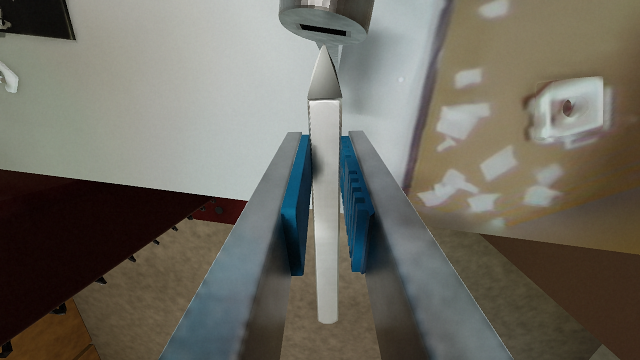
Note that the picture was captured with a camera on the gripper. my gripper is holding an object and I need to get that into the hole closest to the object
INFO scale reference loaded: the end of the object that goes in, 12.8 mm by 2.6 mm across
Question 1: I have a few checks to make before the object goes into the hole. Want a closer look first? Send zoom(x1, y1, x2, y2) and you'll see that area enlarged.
zoom(210, 0, 400, 190)
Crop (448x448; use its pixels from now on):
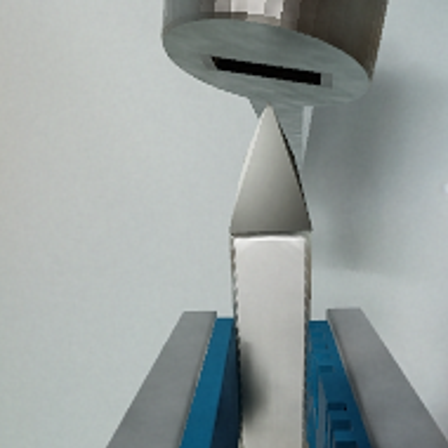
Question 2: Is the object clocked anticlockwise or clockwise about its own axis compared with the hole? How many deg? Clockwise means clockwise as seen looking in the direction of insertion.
6° clockwise
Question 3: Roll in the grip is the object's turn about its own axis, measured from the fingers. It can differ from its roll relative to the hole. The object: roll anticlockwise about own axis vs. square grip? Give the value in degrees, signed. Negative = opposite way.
-1
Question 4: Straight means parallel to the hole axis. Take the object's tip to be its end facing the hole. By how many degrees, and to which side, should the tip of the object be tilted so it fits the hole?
11° to the right
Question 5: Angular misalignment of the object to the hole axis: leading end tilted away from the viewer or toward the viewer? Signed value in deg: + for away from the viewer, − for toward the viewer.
-3
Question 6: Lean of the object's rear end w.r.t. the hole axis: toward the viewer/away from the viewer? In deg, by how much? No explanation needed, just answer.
3° away
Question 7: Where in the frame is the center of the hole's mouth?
[267, 71]
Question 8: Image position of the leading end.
[268, 99]
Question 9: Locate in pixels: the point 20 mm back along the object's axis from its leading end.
[271, 252]
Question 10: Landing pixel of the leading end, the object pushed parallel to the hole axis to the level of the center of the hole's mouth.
[272, 72]
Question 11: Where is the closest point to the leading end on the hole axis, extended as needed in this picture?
[263, 98]
